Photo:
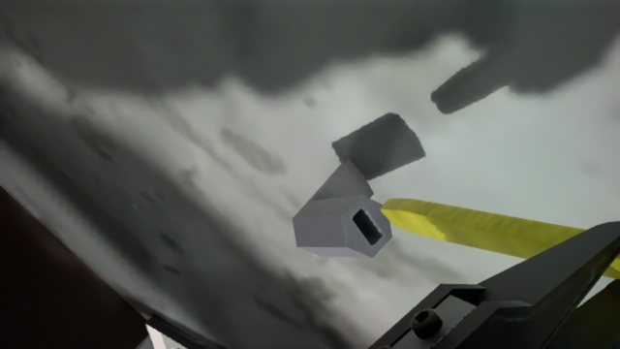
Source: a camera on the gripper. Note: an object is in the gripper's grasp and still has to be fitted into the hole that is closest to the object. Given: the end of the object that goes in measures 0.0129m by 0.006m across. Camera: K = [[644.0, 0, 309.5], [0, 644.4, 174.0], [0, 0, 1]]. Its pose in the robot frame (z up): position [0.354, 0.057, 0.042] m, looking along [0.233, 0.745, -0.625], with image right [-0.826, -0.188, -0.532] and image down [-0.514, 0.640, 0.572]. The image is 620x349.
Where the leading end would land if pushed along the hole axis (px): (360, 214)
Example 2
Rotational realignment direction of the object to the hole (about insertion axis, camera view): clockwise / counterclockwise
clockwise
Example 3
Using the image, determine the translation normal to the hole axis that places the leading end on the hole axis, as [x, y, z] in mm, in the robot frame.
[-4.5, 3.2, 0.4]
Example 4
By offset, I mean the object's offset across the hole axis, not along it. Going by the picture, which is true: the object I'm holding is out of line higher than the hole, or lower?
higher
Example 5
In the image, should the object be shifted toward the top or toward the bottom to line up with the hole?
Toward the bottom
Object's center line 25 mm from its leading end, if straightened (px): (437, 209)
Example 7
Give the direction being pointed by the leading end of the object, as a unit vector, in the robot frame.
[0.49, 0.75, -0.45]
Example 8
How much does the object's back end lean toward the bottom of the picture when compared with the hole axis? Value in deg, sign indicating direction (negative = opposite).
7
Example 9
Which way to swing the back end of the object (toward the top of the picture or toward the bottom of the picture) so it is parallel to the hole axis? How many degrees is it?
7 deg up
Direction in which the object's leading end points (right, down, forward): [-0.30, -0.03, 0.95]
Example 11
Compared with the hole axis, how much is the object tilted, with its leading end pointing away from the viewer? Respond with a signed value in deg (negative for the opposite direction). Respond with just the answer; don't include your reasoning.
10
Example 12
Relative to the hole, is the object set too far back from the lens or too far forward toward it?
Too far forward toward the lens, 3 mm.
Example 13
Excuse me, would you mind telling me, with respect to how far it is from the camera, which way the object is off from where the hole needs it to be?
Too near the camera
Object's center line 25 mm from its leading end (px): (425, 219)
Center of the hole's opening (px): (367, 226)
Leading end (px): (392, 212)
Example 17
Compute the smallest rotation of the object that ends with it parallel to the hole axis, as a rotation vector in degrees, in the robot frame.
[10, -7, -1]
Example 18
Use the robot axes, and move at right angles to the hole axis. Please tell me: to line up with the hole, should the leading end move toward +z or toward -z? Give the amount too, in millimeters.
0 mm
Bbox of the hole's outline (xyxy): [351, 206, 383, 246]
